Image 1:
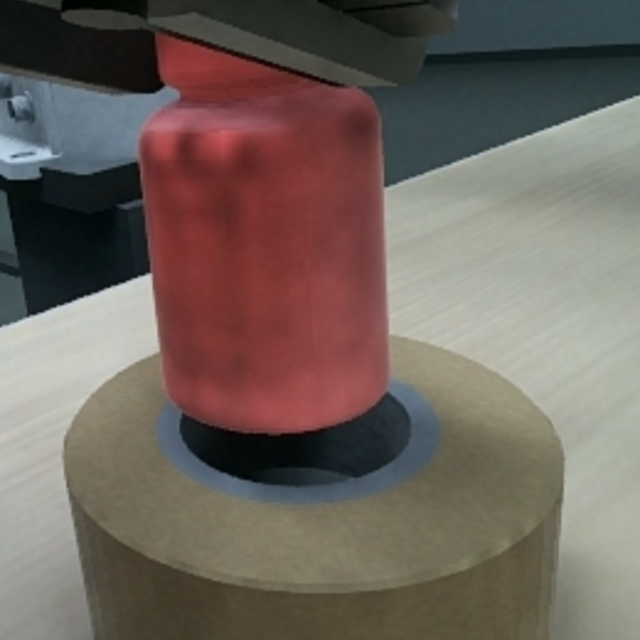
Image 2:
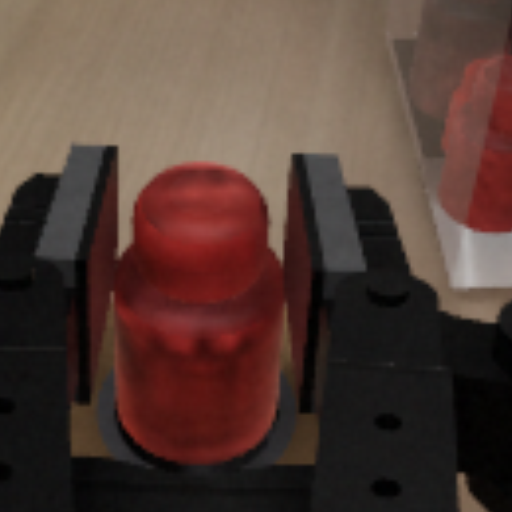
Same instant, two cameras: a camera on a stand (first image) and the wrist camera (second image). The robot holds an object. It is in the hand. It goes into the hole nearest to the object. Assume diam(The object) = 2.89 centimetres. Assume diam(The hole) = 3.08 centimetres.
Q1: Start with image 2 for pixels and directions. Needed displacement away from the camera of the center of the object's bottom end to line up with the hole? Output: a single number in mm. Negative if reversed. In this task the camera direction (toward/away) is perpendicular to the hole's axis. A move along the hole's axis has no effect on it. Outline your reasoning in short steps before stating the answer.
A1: Image 2: leading end at [196, 400], hole at [196, 408]
Image 1: leading end at [272, 378], hole at [290, 419]
Let g be the gap along the axis, d the offset away from image 2's camera, and s the offset to the right in image 2
s ≈ 0.0 mm
In image 2 it looks 1.5 mm out along the axis: 0.56 g + 0.83 d = 1.5
In image 1 it looks 5.3 mm out along the axis: 0.86 g + 0.42 d - 0.29 s = 5.3
Solving: g = 7.9 mm, d = -3.5 mm
Answer: 3.5

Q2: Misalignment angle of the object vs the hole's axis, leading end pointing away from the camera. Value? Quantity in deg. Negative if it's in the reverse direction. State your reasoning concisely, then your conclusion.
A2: If it were straight, the object would be seen about 35° from end-on
It's seen about 35° from end-on
Its tail end leans 35 - 35 = 0°
Answer: 0
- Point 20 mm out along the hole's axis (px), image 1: [282, 284]
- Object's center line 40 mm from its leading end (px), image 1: [250, 69]
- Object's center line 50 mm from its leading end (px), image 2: [201, 209]
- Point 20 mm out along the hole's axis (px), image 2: [198, 345]
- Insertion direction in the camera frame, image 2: [-0.03, 0.84, 0.55]
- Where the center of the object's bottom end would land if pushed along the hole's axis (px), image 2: [196, 424]
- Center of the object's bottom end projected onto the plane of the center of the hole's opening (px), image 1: [276, 430]
